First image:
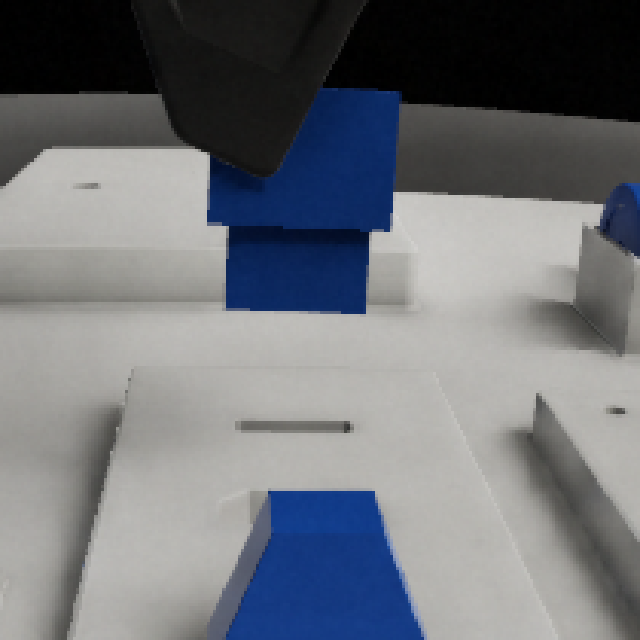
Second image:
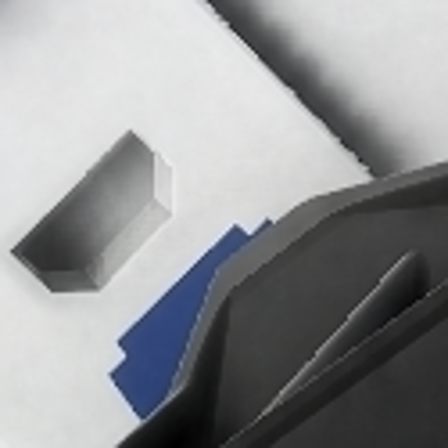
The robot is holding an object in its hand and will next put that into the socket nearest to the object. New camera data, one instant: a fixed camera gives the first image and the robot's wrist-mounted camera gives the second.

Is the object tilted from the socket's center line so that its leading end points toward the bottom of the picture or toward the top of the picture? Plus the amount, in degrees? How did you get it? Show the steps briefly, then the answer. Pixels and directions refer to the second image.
Leading end at (202, 309)
10 mm back along its center line: (228, 337)
If it were straight, that would be at (224, 331)
The difference has a component of 6.3 px toward the bottom of the picture
At about 10.34 px/mm, that's 6.3 / 10.34 = 0.6 mm
Its rear end leans asin(0.6 / 10) = 3° that way, so its leading end points toward the top of the picture
So: up, 3°

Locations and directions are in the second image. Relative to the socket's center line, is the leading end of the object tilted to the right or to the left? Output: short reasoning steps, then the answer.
Leading end at (202, 309)
10 mm back along its center line: (228, 337)
If it were straight, that would be at (224, 331)
The difference has a component of 4.6 px to the right
At about 10.31 px/mm, that's 4.6 / 10.31 = 0.4 mm
Its rear end leans asin(0.4 / 10) = 2° that way, so its leading end points to the left
So: left

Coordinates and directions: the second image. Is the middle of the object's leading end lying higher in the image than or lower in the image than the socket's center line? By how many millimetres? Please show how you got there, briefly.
Leading end at (202, 309), socket at (104, 221)
Gap along the axis ≈ 23.1 mm
Pushed straight in, it lands at (158, 264)
Its miss has a component of 45.9 px toward the bottom of the picture
Scale that way ≈ 9.12 px/mm
Offset = 45.9 / 9.12 = 5.0 mm
So: lower, 5.0 mm

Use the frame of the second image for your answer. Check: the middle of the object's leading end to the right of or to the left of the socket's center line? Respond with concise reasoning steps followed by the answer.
Leading end at (202, 309), socket at (104, 221)
Gap along the axis ≈ 23.1 mm
Pushed straight in, it lands at (158, 264)
Its miss has a component of 52.8 px to the right
Scale that way ≈ 9.13 px/mm
Offset = 52.8 / 9.13 = 5.8 mm
So: right
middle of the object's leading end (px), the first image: (294, 305)
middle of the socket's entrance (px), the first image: (296, 505)
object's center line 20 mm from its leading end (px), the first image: (302, 139)
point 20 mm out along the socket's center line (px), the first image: (302, 348)
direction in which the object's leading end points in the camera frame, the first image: [-0.07, 0.93, 0.37]
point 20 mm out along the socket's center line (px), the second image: (138, 256)
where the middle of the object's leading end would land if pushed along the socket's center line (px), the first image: (288, 480)
